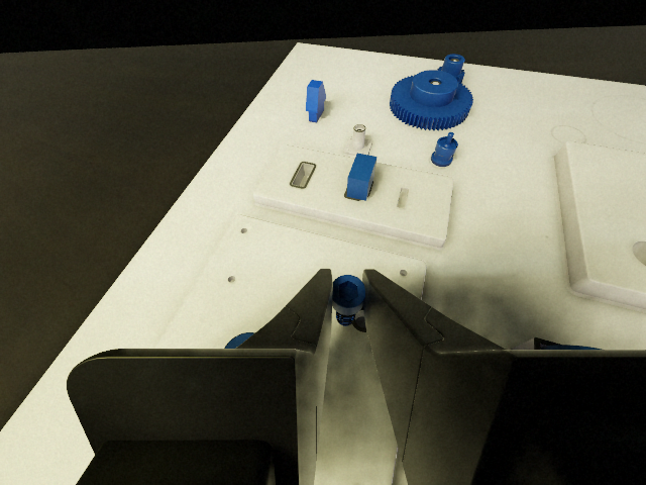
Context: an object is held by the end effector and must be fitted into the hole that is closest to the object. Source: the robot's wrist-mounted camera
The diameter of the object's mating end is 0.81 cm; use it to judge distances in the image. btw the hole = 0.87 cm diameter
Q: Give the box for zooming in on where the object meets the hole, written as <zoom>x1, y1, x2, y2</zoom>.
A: <zoom>290, 290, 400, 400</zoom>
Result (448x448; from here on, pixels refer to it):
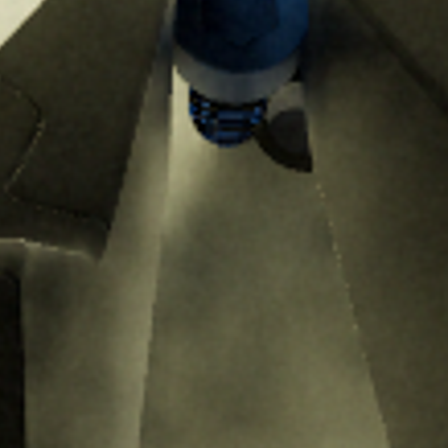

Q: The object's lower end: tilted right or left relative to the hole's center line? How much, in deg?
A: 0°

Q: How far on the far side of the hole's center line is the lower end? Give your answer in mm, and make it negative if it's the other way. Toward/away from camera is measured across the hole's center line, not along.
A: -5.1

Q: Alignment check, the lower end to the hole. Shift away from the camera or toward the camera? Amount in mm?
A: Away, 5.1 mm

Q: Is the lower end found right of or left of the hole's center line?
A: Left

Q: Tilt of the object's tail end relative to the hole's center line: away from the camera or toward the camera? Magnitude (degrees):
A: Toward, 1°
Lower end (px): (226, 108)
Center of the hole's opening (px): (304, 116)
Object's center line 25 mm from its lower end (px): (236, 17)
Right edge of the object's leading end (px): (265, 117)
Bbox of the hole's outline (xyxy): [266, 80, 342, 155]
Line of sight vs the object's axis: 18°
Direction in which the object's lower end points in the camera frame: [0.03, 0.53, 0.85]
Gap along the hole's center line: 11.8 mm
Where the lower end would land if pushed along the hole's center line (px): (223, 143)
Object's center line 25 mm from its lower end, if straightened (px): (235, 13)
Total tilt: 1°
